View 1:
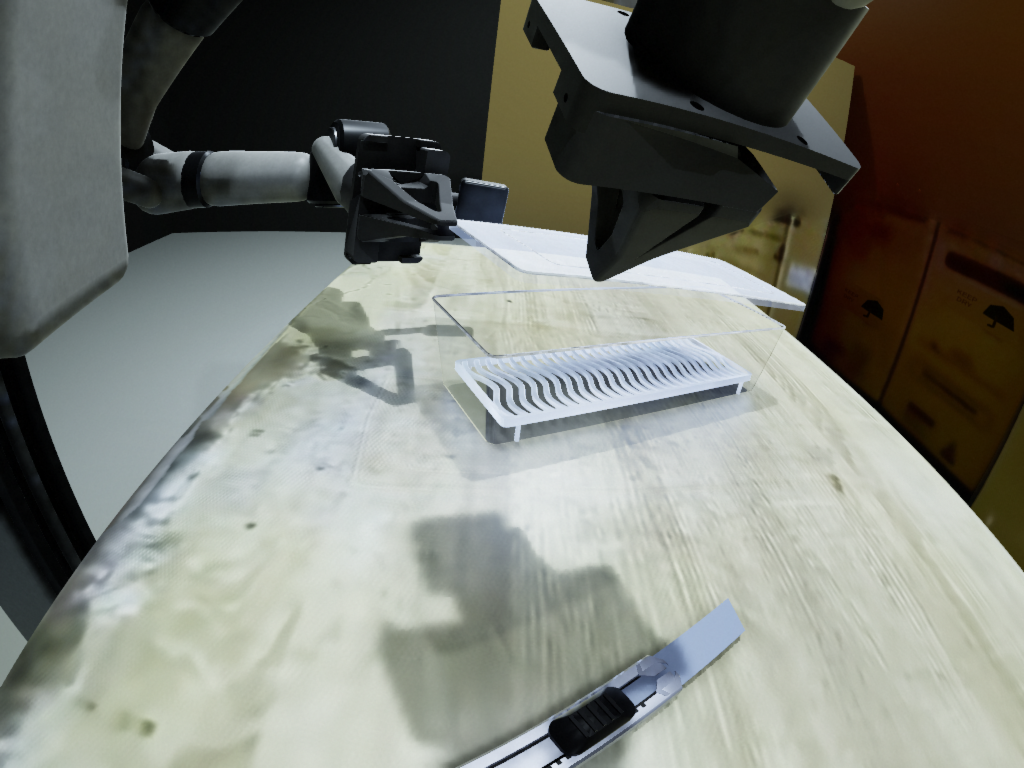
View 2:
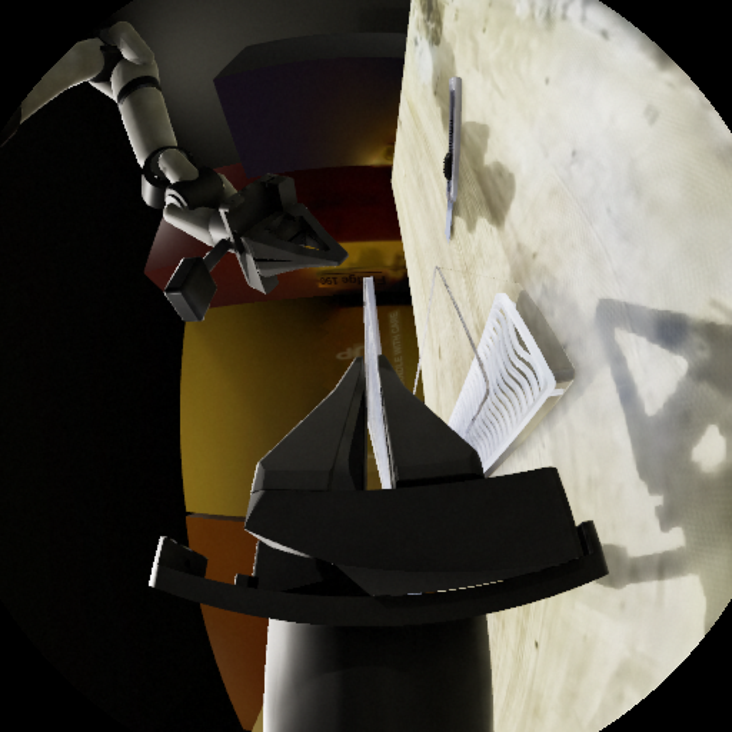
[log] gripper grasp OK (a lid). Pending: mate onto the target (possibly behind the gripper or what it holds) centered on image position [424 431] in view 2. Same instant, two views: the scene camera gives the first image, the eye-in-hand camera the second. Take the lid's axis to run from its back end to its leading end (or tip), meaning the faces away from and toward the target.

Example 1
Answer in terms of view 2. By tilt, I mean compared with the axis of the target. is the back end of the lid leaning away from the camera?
yes
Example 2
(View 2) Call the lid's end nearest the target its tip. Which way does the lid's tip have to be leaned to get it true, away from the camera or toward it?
Away
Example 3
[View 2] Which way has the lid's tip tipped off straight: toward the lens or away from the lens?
Toward the lens, by 6°.
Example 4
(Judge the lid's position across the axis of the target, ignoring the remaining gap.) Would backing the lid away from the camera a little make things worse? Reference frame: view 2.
Yes
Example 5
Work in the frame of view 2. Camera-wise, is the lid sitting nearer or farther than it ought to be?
farther
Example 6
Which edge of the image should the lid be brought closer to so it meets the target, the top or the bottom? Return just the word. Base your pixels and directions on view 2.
top
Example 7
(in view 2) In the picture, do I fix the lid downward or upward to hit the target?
Fix it upward in the picture.
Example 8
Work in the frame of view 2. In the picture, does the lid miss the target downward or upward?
It misses downward in the picture.
